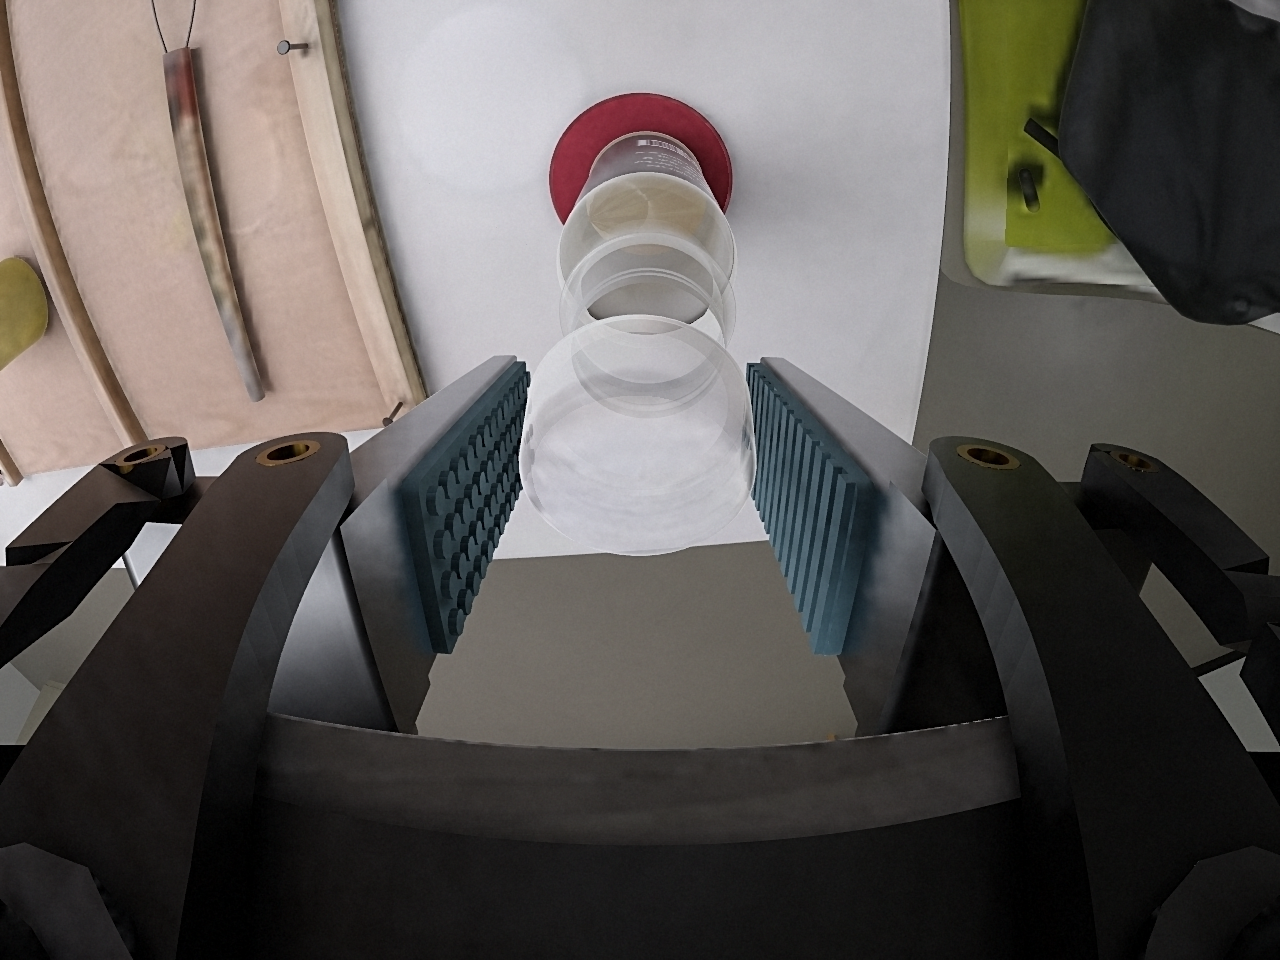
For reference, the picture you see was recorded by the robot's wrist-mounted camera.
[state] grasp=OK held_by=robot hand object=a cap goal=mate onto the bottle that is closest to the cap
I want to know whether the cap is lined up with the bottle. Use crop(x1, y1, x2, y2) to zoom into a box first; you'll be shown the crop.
crop(470, 210, 810, 550)
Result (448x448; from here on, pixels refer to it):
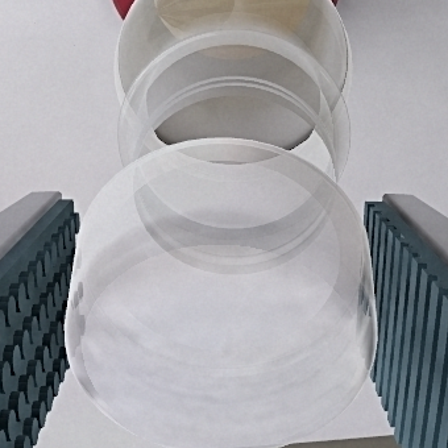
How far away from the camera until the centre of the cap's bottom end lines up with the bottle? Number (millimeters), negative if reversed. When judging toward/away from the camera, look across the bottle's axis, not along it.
-4.5
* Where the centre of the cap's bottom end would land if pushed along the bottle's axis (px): (223, 206)
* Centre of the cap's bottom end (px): (222, 263)
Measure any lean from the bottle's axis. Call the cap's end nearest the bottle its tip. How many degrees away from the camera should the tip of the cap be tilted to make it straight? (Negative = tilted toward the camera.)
3.2°
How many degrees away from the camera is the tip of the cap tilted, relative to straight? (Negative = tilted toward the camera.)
-3.2°
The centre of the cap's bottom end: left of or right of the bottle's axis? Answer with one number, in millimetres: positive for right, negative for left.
-1.8
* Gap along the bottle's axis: 17.5 mm
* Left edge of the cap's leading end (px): (78, 264)
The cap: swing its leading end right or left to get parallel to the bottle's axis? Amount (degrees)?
0.4 degrees left
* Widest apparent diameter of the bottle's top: 207 px
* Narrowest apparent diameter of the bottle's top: 181 px
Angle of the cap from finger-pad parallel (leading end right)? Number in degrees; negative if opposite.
0.8
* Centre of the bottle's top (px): (234, 181)
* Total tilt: 3.2 degrees
